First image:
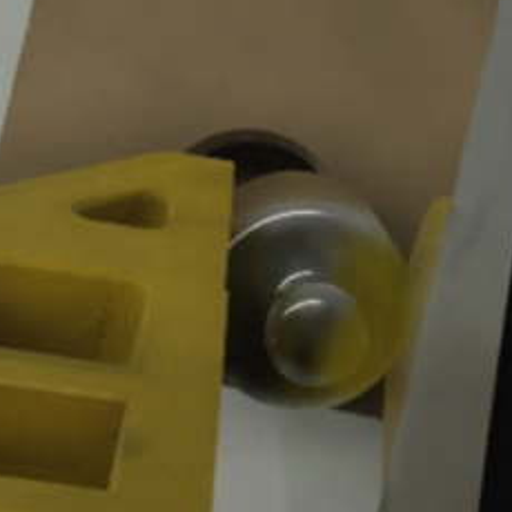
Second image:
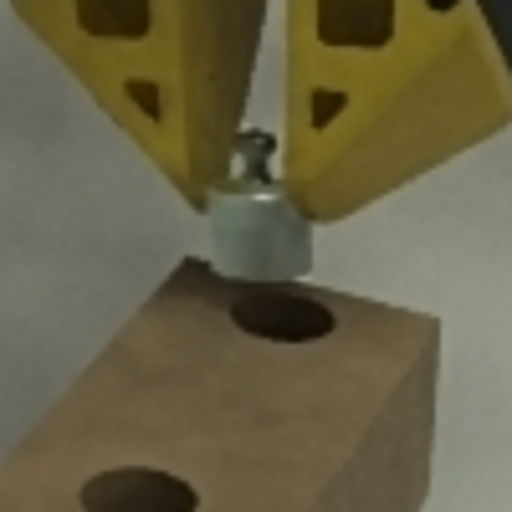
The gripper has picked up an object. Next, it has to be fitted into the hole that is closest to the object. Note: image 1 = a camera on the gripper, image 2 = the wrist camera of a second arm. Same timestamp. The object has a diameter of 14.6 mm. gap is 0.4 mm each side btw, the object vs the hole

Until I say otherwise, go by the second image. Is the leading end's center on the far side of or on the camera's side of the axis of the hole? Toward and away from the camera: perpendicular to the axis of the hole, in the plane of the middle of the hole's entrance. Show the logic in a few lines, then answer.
Leading end at (262, 271), hole at (282, 317)
Gap along the axis ≈ 5.7 mm
Pushed straight in, it lands at (262, 304)
Its miss has a component of 10.6 px away from the camera
Scale that way ≈ 3.16 px/mm
Offset = 10.6 / 3.16 = 3.4 mm
Final answer: Far side
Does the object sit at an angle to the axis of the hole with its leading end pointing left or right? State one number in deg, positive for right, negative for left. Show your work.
Leading end at (262, 271)
20 mm back along its center line: (254, 138)
If it were straight, that would be at (261, 148)
The difference has a component of 7.6 px left
At about 7.15 px/mm, that's 7.6 / 7.15 = 1.1 mm
Its back end leans asin(1.1 / 20) = 3° that way, so its leading end points right
Final answer: +3
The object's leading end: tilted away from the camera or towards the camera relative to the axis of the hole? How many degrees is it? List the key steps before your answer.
If it were straight, the object would be seen about 63° from end-on
It's seen about 76° from end-on
Its back end leans 76 - 63 = 13° away from the camera, so its leading end points towards the camera
Final answer: Towards, 13°
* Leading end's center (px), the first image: (290, 265)
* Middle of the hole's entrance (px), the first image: (247, 227)
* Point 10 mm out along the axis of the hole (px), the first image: (244, 223)
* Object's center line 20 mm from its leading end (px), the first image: (316, 336)
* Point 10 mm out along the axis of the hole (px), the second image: (283, 257)
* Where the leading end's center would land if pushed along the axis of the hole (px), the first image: (290, 265)
